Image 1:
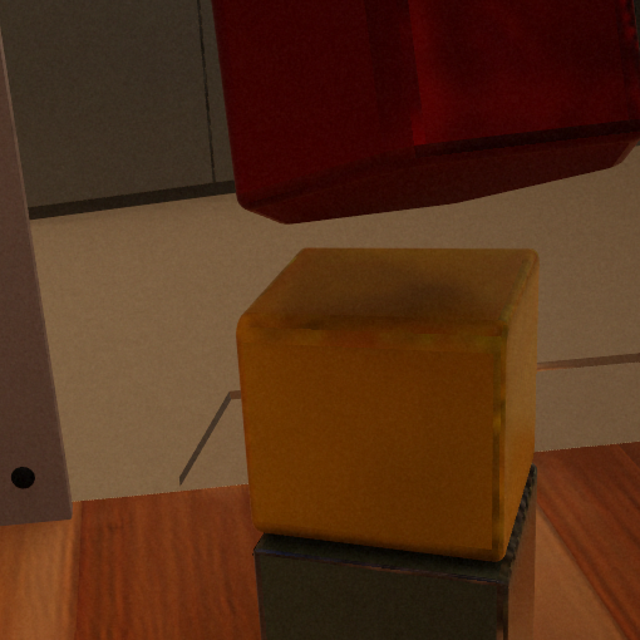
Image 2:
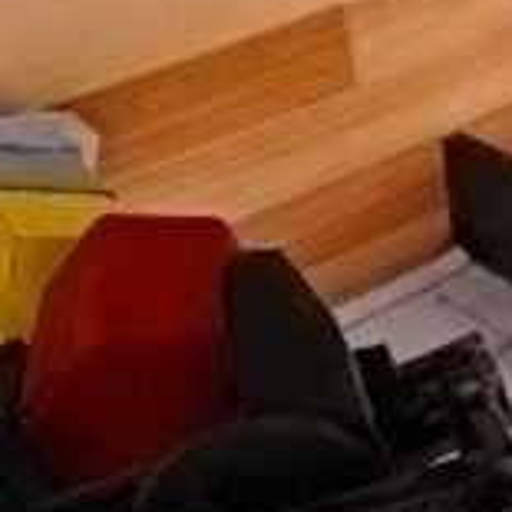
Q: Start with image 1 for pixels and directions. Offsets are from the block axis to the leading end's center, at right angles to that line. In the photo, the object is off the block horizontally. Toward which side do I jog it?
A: The left side
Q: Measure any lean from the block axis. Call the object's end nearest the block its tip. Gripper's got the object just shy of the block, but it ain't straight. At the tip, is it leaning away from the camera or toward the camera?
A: Toward
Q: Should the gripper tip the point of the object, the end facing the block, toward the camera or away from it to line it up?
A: Away from it
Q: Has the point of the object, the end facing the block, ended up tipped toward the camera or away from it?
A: Toward the camera
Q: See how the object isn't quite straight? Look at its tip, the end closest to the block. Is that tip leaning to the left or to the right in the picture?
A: Right
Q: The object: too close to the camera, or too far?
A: Too close
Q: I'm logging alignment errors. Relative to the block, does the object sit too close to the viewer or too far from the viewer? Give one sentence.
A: It sits too close to the viewer.
